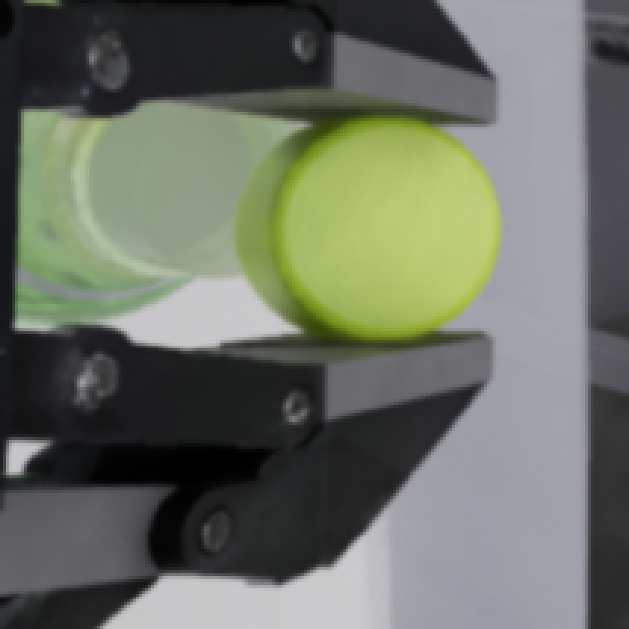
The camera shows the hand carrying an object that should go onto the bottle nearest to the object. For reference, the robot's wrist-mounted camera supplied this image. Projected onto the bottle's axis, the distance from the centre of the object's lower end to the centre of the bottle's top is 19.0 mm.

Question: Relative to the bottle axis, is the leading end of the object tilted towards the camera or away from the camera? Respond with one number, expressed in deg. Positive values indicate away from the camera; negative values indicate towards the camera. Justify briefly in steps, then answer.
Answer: Leading end at (358, 228)
10 mm back along its center line: (390, 228)
If it were straight, that would be at (407, 240)
The difference has a component of 17.9 px towards the camera
At about 6.52 px/mm, that's 17.9 / 6.52 = 2.7 mm
Its back end leans asin(2.7 / 10) = 16° that way, so its leading end points away from the camera
Answer: 16
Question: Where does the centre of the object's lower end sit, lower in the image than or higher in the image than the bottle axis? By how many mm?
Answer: Lower, 1.6 mm
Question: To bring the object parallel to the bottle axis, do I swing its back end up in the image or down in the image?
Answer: Down
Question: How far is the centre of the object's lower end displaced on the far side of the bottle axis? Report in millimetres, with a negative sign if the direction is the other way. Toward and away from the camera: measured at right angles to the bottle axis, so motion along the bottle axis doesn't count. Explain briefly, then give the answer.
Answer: Leading end at (358, 228), bottle at (234, 187)
Gap along the axis ≈ 19.0 mm
Pushed straight on, it lands at (271, 207)
Its miss has a component of 41.7 px away from the camera
Scale that way ≈ 6.89 px/mm
Offset = 41.7 / 6.89 = 6.1 mm
Answer: 6.1
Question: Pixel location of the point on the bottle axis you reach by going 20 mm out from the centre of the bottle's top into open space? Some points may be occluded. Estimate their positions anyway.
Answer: (326, 208)
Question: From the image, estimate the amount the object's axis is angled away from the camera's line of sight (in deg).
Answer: 22 deg
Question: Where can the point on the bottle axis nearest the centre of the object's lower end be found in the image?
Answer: (321, 207)
